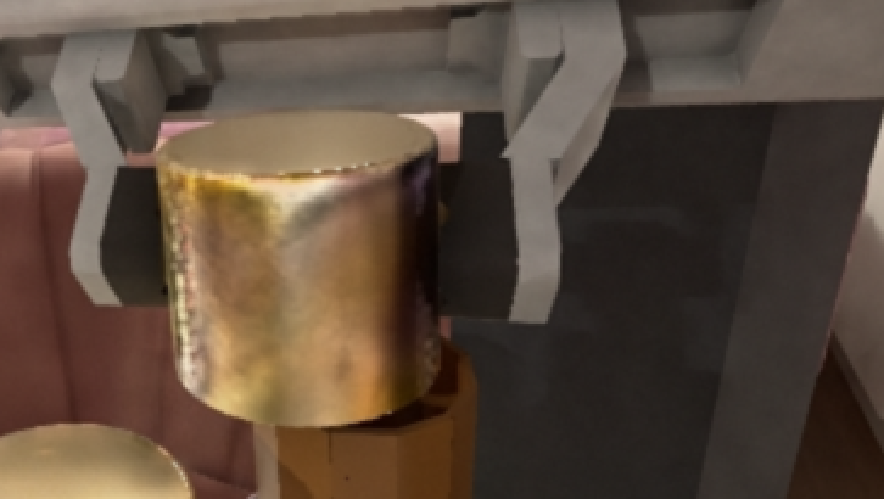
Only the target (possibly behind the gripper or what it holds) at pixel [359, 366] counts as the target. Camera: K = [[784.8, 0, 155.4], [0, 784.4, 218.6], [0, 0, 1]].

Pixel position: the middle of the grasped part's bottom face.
(303, 354)

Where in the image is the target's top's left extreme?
(249, 363)

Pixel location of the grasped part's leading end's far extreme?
(306, 299)

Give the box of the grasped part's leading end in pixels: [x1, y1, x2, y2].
[175, 299, 440, 428]

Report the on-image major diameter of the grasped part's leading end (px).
265 px

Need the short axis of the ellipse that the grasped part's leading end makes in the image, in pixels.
129 px

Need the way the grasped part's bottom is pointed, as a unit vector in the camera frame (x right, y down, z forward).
[0.10, 0.94, 0.32]

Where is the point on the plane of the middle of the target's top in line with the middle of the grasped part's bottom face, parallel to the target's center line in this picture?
(304, 369)

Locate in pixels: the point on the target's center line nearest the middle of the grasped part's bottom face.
(359, 351)

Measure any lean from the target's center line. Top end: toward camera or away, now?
away

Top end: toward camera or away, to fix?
toward

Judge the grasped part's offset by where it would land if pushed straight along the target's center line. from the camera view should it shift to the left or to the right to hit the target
to the right

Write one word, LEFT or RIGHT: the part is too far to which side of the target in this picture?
LEFT

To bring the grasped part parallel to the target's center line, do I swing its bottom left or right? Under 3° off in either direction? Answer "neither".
neither
